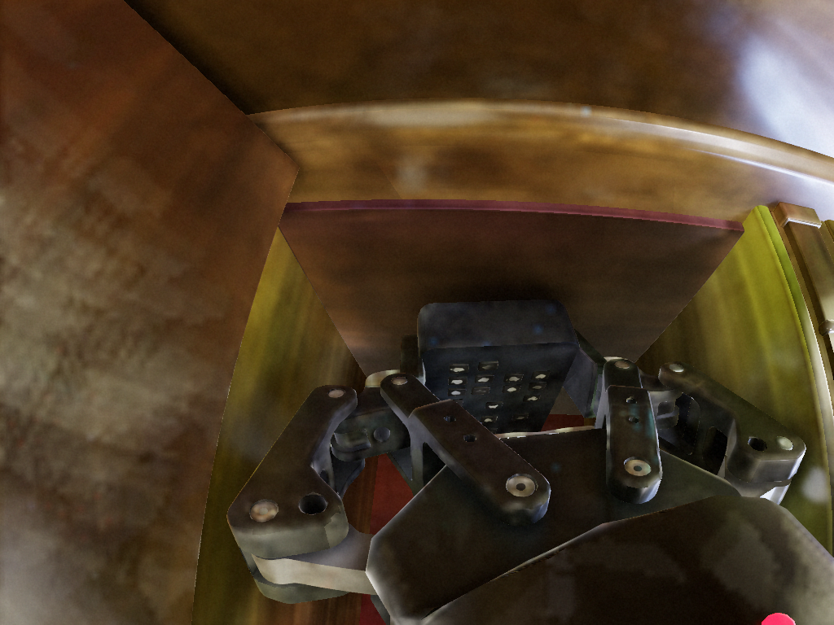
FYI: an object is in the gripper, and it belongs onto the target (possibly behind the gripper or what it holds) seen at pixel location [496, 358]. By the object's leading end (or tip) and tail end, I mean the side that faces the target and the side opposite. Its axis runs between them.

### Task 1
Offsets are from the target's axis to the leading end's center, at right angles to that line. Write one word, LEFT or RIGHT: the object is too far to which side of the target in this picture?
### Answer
LEFT
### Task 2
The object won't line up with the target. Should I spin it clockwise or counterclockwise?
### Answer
Spin it 5° counterclockwise.
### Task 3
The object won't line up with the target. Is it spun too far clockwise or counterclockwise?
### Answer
It's spun 5° too far clockwise.
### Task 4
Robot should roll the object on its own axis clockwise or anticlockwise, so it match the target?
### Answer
anticlockwise
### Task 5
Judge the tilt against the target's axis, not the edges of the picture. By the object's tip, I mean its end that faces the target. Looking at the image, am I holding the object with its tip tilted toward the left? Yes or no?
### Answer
Yes
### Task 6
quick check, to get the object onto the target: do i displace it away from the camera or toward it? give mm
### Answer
away from the camera, 10.9 mm
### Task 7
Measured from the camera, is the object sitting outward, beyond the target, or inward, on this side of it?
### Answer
Inward
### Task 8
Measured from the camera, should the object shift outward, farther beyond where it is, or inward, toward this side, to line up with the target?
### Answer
Outward
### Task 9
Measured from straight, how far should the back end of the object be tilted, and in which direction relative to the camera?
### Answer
14°, away from the camera
